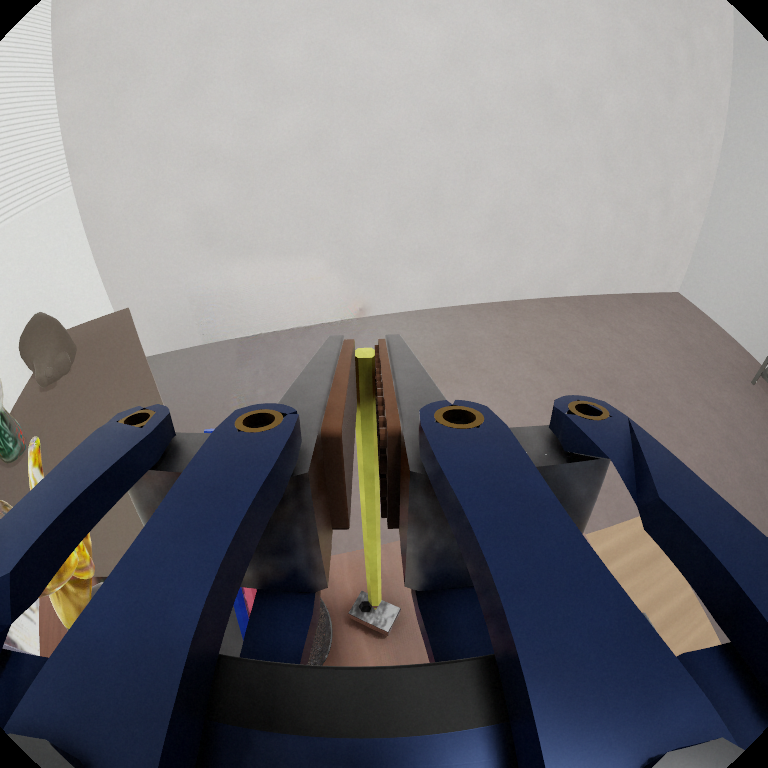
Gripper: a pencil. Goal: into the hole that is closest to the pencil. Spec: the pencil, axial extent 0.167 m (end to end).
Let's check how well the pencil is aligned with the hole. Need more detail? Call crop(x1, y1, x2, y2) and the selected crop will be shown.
crop(310, 550, 410, 650)
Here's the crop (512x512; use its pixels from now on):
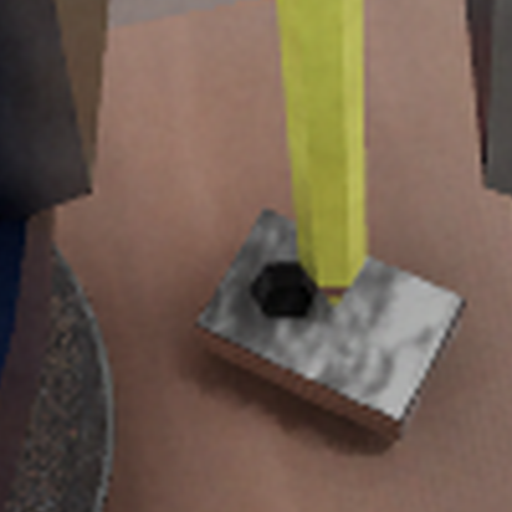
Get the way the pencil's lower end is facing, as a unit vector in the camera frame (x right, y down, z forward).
[0.00, 0.86, 0.51]
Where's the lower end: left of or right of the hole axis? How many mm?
6.2 mm right
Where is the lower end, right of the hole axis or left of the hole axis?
right
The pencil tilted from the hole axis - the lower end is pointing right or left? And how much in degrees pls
0 deg
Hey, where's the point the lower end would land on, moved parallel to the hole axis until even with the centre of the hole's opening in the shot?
(335, 307)
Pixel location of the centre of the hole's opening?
(283, 290)
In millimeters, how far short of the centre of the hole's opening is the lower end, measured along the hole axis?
Can't tell exactly when looking along the axis: probably 0 to 14 mm. A side view would help.
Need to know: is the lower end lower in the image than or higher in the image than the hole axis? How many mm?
2.1 mm lower
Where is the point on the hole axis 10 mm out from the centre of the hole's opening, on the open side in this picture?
(279, 274)
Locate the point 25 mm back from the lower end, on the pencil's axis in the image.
(330, 213)
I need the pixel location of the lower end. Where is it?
(334, 300)
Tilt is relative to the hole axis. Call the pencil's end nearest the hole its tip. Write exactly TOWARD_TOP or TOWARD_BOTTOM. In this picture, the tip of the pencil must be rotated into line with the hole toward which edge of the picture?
TOWARD_TOP
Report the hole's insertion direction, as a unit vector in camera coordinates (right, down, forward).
[0.00, 0.74, 0.68]
